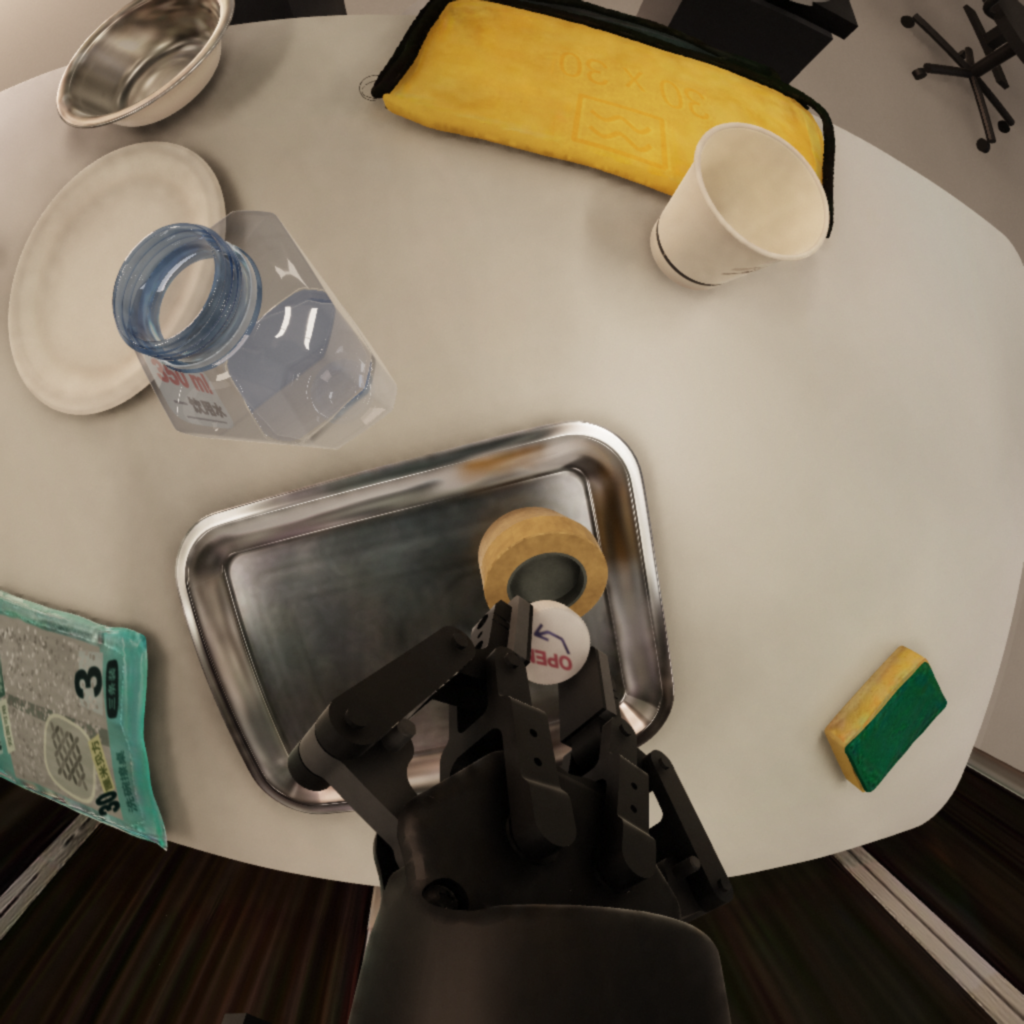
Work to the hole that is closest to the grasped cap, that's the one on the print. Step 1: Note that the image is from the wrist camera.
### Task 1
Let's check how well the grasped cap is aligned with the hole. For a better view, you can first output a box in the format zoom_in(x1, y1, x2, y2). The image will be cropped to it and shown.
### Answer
zoom_in(440, 500, 620, 680)
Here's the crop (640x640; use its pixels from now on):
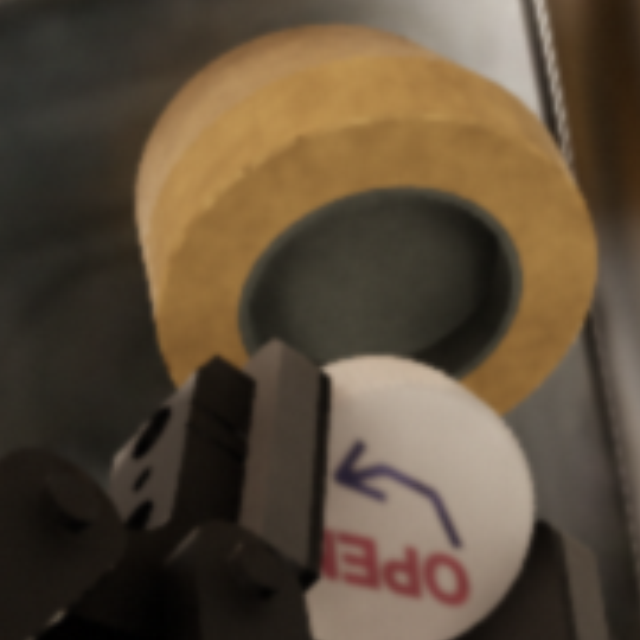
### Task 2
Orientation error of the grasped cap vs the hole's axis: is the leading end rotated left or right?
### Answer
Left
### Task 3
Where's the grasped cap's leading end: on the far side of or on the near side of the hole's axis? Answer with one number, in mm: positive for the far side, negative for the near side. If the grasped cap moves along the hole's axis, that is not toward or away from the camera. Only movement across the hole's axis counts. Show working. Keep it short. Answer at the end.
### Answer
Leading end at (366, 494), hole at (382, 304)
Gap along the axis ≈ 34.3 mm
Pushed straight in, it lands at (314, 303)
Its miss has a component of 19.6 px to the near side
Scale that way ≈ 6.0 px/mm
Offset = 19.6 / 6.0 = 3.3 mm
So: -3.3
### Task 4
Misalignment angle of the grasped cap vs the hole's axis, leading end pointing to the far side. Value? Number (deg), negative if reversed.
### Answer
+26
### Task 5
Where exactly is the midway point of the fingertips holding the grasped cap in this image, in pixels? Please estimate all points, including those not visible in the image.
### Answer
(377, 534)
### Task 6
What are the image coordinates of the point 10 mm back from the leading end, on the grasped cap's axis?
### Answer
(391, 520)
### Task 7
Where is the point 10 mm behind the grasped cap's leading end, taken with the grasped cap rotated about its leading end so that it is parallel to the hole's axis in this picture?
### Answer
(384, 558)
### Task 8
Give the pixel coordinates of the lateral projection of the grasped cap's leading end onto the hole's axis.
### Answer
(442, 492)
